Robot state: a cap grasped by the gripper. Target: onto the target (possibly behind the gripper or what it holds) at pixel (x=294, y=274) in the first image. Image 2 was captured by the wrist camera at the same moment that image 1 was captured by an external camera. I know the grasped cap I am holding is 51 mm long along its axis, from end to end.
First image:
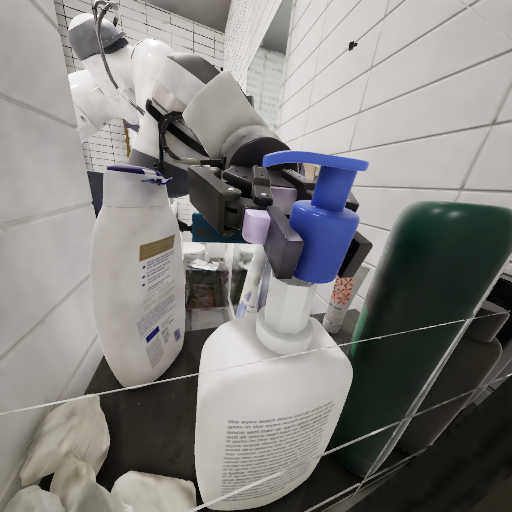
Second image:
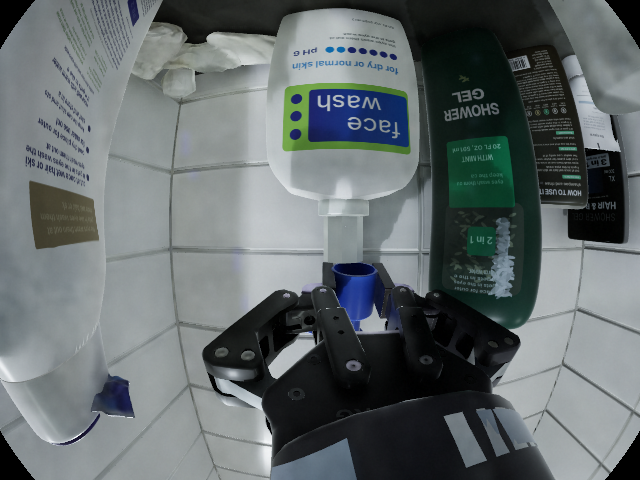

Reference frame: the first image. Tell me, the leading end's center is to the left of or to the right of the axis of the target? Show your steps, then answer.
Leading end at (307, 265), target at (294, 274)
Gap along the axis ≈ 4.8 mm
Pushed straight on, it lands at (305, 273)
Its miss has a component of 10.7 px to the right
Scale that way ≈ 1.93 px/mm
Offset = 10.7 / 1.93 = 5.5 mm
Answer: Right

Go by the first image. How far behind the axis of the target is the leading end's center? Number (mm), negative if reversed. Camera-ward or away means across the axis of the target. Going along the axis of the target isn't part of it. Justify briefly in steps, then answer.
The first image: leading end at (307, 265), target at (294, 274)
The second image: leading end at (354, 268), target at (343, 260)
Let g be the gap along the axis, d the offset away from the first image's camera, and s the offset to the right in the first image
s ≈ 5.6 mm
In the first image it looks 6.3 mm out along the axis: 0.91 g + 0.41 d - 0.01 s = 6.3
In the second image it looks 7.4 mm across the axis (right is positive): 0.6 d + 0.8 s = 7.4
Solving: g = 4.8 mm, d = 4.9 mm
Answer: 4.9

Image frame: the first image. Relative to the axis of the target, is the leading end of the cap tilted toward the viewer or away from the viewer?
Away
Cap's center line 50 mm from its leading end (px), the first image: (341, 161)
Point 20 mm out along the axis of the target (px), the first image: (301, 238)
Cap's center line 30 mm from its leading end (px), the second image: (351, 309)
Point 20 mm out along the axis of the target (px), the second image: (342, 290)
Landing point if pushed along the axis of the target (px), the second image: (354, 260)

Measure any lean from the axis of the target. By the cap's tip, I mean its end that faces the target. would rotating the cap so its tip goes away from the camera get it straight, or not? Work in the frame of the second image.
yes

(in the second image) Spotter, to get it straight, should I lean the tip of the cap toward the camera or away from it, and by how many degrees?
Away from the camera, 9°
